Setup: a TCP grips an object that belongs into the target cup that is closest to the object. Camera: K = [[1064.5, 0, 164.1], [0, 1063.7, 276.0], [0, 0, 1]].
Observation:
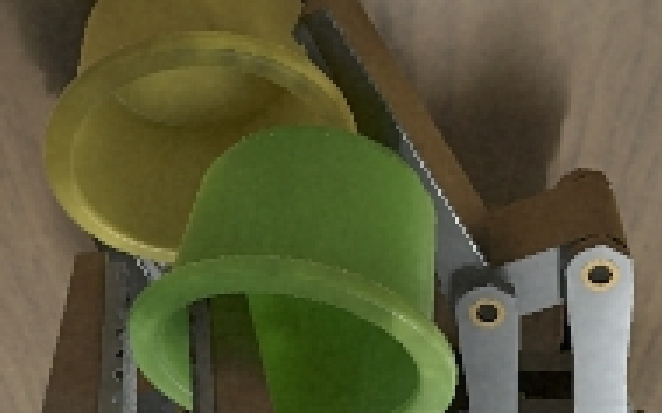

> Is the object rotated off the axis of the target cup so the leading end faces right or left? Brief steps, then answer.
Leading end at (318, 198)
30 mm back along its center line: (289, 346)
If it were straight, that would be at (334, 343)
The difference has a component of 44.1 px left
At about 6.55 px/mm, that's 44.1 / 6.55 = 6.7 mm
Its tail end leans asin(6.7 / 30) = 13° that way, so its leading end points right
So: Right
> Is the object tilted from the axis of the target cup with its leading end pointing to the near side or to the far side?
Near side
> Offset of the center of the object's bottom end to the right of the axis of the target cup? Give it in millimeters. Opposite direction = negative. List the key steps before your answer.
Leading end at (318, 198), target cup at (200, 169)
Gap along the axis ≈ 6.9 mm
Pushed straight in, it lands at (314, 168)
Its miss has a component of 114.6 px right
Scale that way ≈ 5.76 px/mm
Offset = 114.6 / 5.76 = 19.9 mm
So: 19.9
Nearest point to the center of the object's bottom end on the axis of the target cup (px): (200, 198)
